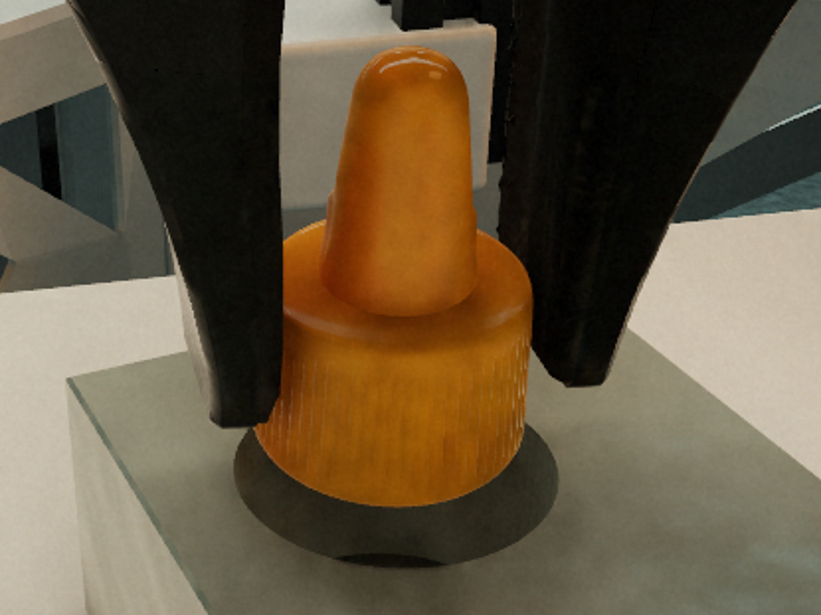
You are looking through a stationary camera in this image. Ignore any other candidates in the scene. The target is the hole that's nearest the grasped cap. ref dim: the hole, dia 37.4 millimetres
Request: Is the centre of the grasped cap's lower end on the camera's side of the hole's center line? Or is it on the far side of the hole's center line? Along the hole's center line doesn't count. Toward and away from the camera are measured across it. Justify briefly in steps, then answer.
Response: Leading end at [386, 419], hole at [394, 466]
Gap along the axis ≈ 4.2 mm
Pushed straight in, it lands at [385, 449]
Its miss has a component of 16.8 px away from the camera
Scale that way ≈ 4.89 px/mm
Offset = 16.8 / 4.89 = 3.4 mm
=> Far side

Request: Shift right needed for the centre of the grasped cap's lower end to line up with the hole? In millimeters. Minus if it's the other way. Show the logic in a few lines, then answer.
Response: Leading end at [386, 419], hole at [394, 466]
Gap along the axis ≈ 4.2 mm
Pushed straight in, it lands at [385, 449]
Its miss has a component of 10.3 px left
Scale that way ≈ 8.6 px/mm
Offset = 10.3 / 8.6 = 1.2 mm
=> +1.2

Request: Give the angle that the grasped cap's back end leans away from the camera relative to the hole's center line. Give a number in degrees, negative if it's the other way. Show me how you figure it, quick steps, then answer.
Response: If it were straight, the grasped cap would be seen about 57° from end-on
It's seen about 52° from end-on
Its back end leans 57 - 52 = 5° towards the camera, so its leading end points away from the camera
=> -5

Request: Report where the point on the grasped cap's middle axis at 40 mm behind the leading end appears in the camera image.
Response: [409, 108]

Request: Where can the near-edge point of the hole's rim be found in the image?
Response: [390, 568]

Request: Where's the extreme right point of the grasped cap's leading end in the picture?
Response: [522, 428]

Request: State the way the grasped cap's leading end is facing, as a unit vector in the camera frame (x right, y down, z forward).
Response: [0.00, 0.80, 0.60]

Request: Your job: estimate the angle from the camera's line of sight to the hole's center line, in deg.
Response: 55 degrees
